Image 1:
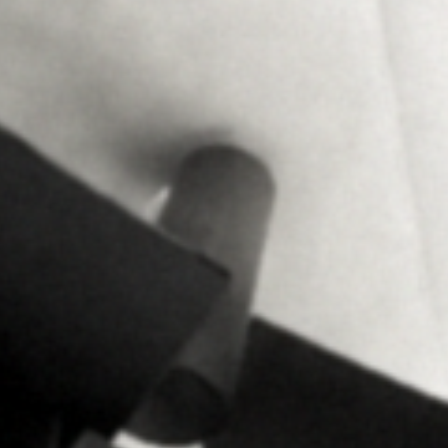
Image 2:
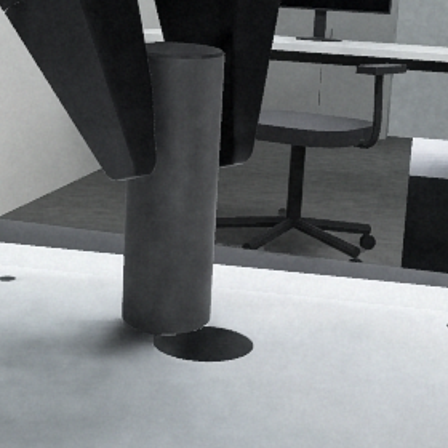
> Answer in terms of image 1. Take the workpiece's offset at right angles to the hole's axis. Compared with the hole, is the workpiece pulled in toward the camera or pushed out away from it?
Pulled in
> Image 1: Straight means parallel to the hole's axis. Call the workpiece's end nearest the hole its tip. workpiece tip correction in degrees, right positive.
-5
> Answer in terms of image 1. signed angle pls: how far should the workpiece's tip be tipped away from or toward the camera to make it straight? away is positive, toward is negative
+2°
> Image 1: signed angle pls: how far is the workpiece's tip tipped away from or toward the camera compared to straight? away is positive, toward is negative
-2°
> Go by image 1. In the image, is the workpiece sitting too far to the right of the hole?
Yes
